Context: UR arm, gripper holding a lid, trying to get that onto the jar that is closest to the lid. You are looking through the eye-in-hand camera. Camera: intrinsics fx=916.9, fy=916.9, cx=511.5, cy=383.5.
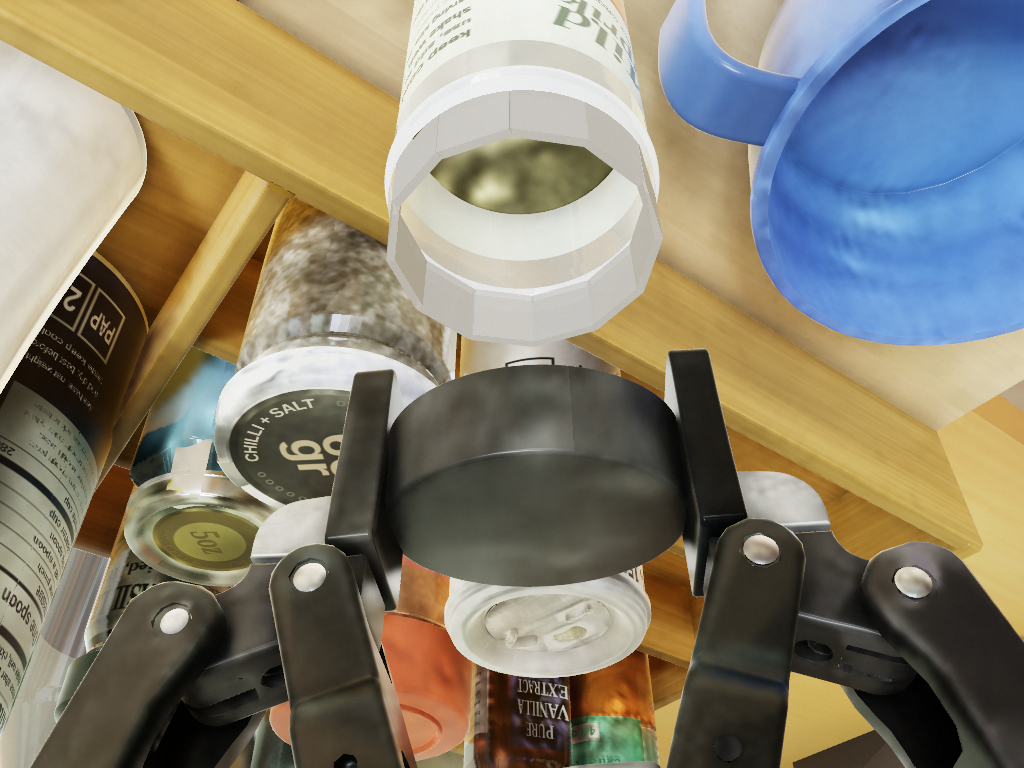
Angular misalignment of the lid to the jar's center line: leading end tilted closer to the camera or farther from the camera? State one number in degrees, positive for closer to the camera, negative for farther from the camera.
8
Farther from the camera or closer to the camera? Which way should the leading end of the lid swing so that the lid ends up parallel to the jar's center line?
Farther
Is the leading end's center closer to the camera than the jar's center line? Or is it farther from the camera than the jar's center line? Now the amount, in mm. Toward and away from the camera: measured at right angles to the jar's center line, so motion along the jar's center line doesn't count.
Farther, 29.9 mm
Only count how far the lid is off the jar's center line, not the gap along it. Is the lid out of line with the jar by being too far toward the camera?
No
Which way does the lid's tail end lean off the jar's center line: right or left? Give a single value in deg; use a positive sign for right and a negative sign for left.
1
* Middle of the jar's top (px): (523, 249)
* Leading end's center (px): (533, 448)
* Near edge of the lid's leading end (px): (532, 362)
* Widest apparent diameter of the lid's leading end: 293 px
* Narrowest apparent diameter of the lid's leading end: 152 px
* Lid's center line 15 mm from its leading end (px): (537, 527)
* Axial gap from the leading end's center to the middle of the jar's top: 17.9 mm
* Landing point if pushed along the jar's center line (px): (531, 373)
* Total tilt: 8°
